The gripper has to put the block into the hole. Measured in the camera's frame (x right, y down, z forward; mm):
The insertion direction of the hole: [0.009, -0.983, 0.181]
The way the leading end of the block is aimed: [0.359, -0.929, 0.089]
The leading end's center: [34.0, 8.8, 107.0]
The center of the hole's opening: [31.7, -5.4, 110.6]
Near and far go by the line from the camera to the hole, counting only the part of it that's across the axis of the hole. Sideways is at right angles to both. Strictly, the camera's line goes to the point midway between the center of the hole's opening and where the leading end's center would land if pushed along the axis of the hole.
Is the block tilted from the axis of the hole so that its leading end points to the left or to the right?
Right

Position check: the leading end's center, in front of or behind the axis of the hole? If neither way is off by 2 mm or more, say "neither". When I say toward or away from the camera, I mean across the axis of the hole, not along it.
neither

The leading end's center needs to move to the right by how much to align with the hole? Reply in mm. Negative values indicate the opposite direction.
-2.6
